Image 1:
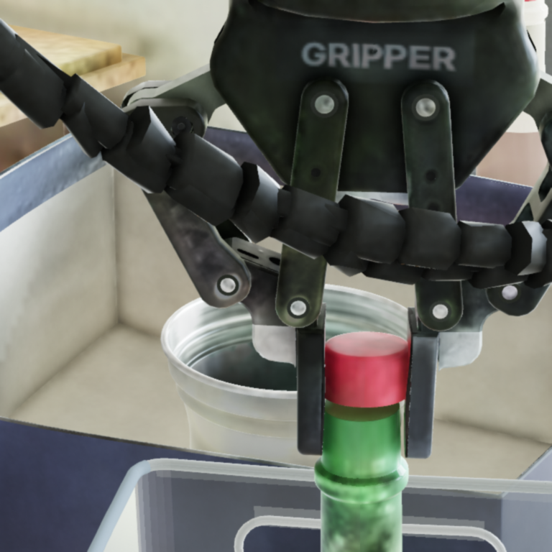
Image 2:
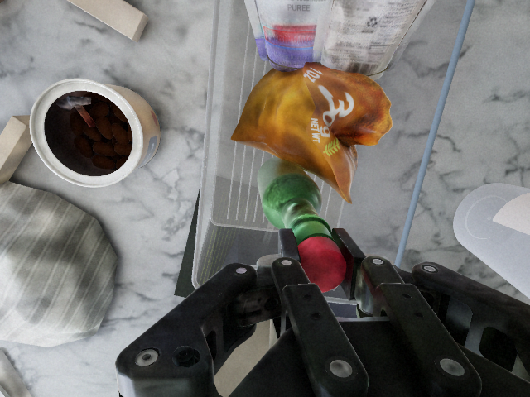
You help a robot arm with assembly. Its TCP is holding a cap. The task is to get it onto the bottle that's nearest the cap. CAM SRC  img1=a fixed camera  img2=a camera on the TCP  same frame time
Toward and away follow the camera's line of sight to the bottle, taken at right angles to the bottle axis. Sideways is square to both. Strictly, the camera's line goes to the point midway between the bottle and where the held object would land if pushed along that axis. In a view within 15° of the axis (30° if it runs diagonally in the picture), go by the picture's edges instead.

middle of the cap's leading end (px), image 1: (365, 392)
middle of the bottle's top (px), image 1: (361, 405)
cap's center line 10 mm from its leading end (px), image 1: (365, 357)
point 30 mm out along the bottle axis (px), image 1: (360, 302)
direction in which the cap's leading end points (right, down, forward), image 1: [0.01, 0.96, 0.29]
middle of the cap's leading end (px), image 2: (316, 257)
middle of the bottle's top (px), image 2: (317, 252)
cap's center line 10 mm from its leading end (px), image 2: (320, 268)
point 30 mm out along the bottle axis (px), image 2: (333, 283)
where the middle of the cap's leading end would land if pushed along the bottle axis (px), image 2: (314, 254)
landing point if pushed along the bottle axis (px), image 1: (365, 403)

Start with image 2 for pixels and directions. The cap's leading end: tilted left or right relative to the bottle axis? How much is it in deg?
right, 2°

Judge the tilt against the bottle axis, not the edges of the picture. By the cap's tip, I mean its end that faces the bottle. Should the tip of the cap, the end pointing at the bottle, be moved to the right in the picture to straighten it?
No

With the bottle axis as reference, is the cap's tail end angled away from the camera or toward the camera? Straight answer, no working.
away

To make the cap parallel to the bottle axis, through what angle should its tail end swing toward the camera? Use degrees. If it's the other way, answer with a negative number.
+4
